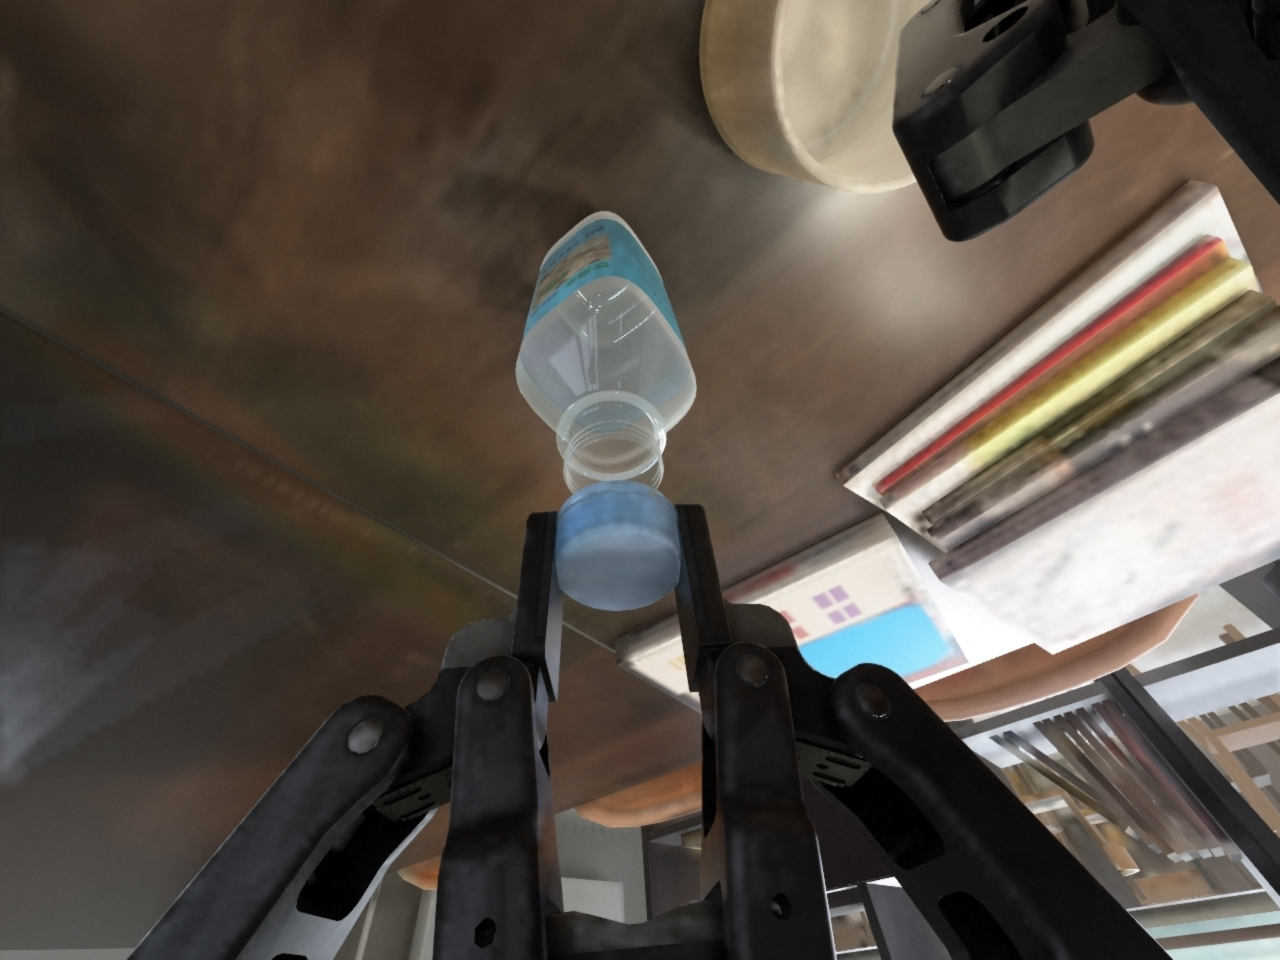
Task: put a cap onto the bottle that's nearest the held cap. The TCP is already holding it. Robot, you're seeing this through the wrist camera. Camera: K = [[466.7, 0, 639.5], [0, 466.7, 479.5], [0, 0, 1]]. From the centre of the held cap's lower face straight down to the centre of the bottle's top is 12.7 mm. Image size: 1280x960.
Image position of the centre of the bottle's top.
x=614, y=475
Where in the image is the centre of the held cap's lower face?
x=617, y=525
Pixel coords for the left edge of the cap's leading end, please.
x=556, y=528
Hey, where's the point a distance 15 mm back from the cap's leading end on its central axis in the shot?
x=618, y=571
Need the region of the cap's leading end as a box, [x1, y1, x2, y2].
[556, 478, 677, 565]
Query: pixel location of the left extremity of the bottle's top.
x=563, y=478
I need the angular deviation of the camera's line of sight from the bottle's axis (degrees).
41 degrees
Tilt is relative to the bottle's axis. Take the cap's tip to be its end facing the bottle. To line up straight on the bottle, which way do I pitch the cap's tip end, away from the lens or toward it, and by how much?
Toward the lens, 3°
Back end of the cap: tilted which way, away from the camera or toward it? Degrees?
Toward the camera, 3°
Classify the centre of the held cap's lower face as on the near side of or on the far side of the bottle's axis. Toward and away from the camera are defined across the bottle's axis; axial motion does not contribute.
far side
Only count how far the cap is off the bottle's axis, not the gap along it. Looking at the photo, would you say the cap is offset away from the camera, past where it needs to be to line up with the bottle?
Yes
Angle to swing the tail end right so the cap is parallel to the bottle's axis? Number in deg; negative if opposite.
+1
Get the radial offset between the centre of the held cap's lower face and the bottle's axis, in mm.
6.0 mm
